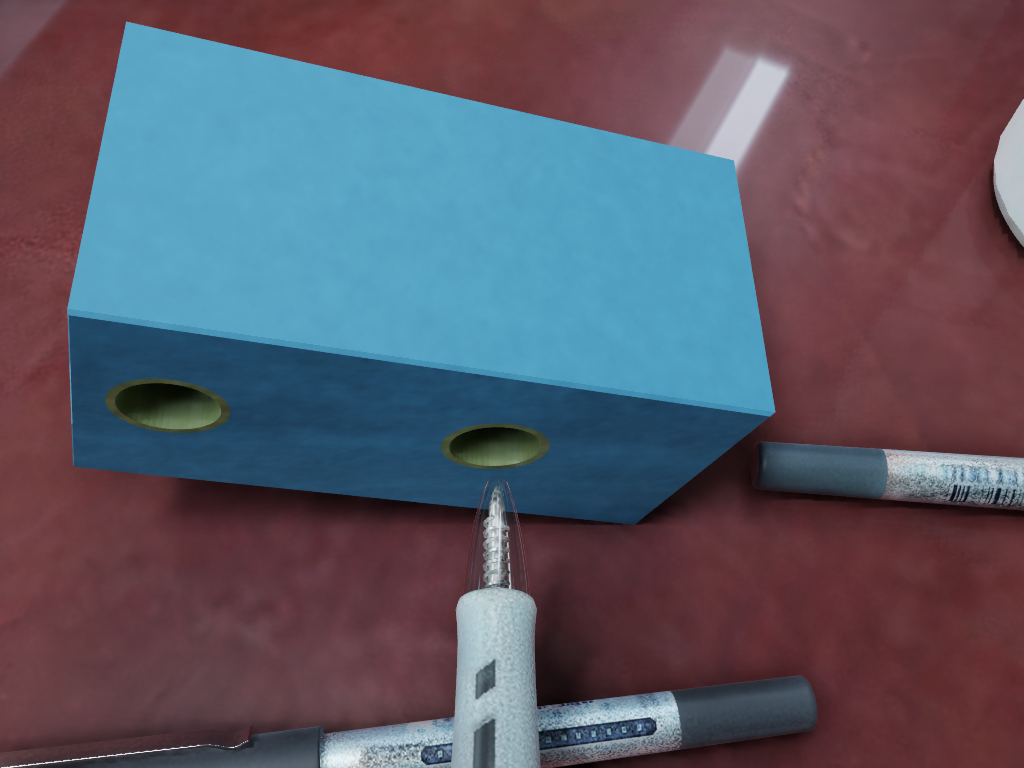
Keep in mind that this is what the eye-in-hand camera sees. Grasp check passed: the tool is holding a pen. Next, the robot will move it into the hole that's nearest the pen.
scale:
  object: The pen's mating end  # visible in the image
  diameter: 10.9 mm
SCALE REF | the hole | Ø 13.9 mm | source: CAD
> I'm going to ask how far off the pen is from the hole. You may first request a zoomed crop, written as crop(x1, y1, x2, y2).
crop(260, 238, 790, 768)
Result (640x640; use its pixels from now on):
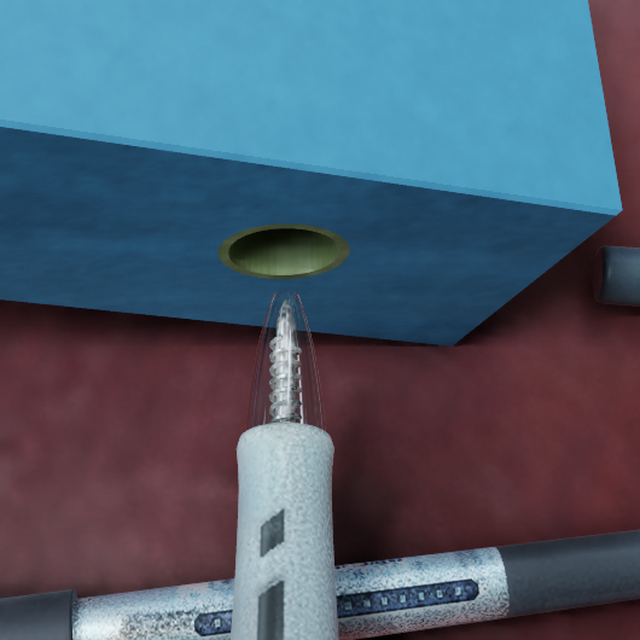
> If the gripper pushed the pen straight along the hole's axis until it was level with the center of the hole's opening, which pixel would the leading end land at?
[284, 234]
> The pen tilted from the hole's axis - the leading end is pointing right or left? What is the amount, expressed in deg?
1.2 deg right
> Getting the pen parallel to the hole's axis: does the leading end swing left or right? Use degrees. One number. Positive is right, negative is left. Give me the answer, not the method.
-1.2
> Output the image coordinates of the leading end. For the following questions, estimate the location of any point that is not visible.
[285, 293]
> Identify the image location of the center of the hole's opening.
[284, 252]
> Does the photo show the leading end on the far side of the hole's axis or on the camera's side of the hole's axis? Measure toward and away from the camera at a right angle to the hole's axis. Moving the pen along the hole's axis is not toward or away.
Camera's side
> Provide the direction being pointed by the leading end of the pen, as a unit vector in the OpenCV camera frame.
[-0.01, -0.88, 0.48]
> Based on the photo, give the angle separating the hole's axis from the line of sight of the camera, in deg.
65.2
